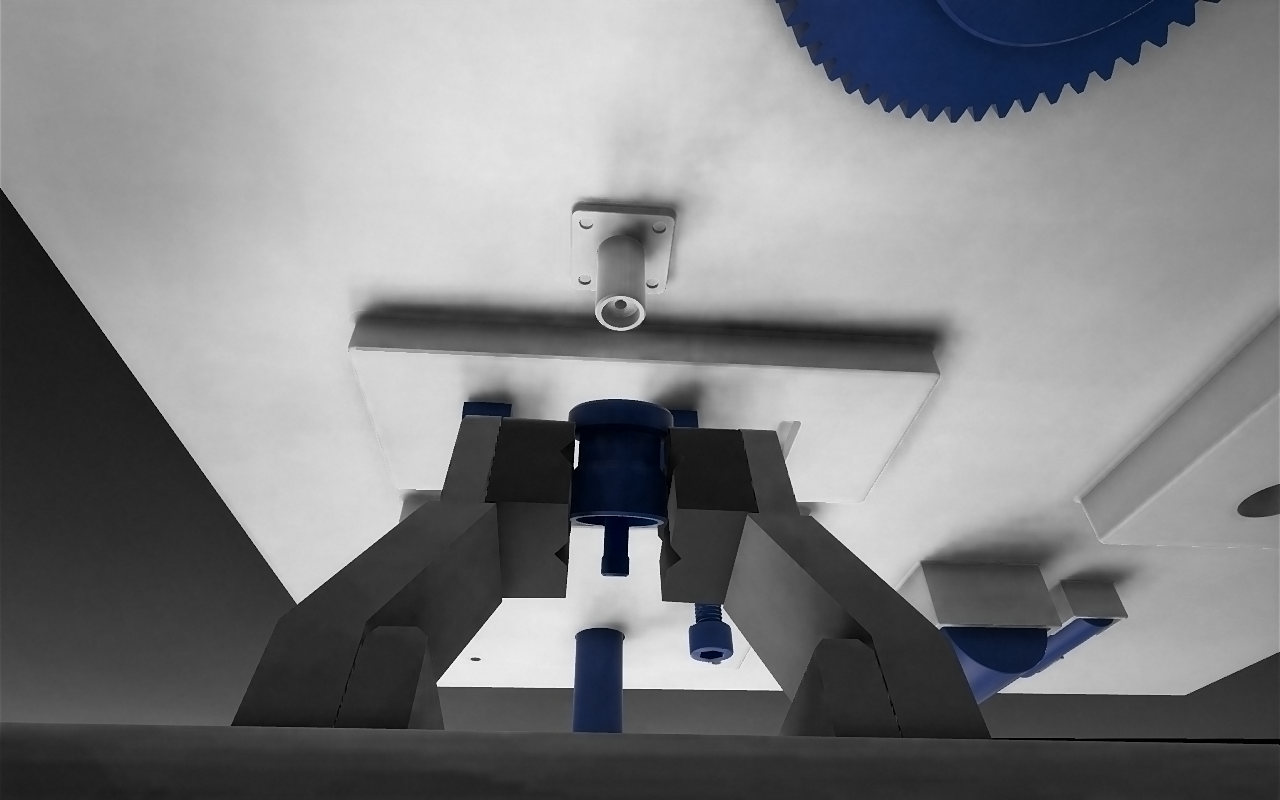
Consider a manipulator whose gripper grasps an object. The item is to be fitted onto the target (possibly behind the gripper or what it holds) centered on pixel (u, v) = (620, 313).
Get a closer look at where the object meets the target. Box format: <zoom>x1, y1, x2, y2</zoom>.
<zoom>280, 190, 800, 710</zoom>
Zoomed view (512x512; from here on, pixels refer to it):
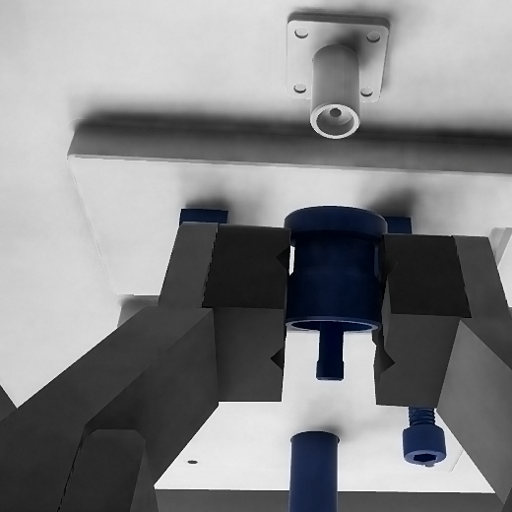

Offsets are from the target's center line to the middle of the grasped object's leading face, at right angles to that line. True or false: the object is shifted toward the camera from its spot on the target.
True

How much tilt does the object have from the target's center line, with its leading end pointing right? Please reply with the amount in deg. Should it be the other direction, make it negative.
+2

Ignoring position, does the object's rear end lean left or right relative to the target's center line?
left

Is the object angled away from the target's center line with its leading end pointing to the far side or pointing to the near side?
near side

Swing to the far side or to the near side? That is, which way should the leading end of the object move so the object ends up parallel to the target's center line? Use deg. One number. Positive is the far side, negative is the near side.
+23

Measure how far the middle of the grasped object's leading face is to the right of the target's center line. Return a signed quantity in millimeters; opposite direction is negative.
0

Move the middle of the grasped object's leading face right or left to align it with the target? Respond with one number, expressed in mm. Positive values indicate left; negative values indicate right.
0
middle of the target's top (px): (335, 121)
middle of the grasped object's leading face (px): (335, 219)
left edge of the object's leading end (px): (284, 218)
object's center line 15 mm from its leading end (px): (331, 326)
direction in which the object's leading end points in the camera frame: [0.03, -0.96, 0.29]
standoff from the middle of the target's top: 22 mm
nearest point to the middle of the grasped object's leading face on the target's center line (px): (335, 229)
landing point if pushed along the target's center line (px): (336, 112)
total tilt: 23°
